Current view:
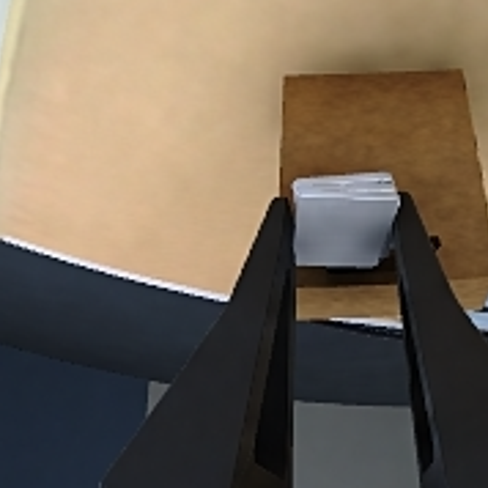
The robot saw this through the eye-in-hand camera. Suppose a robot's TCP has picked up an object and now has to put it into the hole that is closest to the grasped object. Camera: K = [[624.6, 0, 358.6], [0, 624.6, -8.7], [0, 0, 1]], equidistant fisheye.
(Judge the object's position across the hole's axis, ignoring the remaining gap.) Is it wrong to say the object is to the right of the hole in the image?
Yes

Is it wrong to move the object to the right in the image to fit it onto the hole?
No

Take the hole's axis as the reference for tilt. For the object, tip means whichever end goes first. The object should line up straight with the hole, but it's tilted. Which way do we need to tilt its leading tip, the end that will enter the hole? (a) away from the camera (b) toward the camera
a

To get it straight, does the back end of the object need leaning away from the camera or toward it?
Toward the camera

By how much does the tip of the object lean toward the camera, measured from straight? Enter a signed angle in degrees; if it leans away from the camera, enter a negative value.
3°
